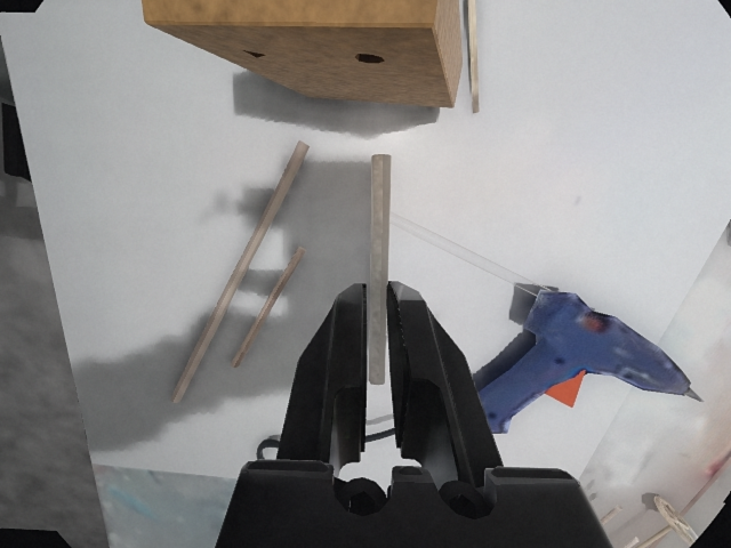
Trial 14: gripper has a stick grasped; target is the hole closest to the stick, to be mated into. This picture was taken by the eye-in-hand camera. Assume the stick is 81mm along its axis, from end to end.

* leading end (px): [381, 156]
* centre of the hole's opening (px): [369, 58]
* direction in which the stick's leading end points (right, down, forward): [0.01, -0.98, -0.18]
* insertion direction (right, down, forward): [0.12, -0.93, -0.36]
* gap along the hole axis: 23.9 mm
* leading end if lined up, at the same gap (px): [359, 153]
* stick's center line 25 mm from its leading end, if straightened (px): [372, 230]
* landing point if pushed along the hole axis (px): [392, 71]
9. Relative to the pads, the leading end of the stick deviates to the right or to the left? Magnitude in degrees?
1 degree left
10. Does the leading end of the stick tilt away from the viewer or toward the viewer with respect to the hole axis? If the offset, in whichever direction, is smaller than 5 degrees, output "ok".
away
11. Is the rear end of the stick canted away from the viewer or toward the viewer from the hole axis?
toward
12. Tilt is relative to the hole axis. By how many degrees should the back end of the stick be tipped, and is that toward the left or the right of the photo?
6°, toward the left.
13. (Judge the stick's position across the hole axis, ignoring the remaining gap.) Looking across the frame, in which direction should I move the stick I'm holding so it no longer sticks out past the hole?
To the left.
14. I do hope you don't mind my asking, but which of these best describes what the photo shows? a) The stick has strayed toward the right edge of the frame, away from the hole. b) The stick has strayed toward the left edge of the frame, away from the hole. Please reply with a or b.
a
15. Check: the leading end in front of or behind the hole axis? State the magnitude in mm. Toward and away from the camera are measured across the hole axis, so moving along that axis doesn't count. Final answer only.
9.9 mm behind
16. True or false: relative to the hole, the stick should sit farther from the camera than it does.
False
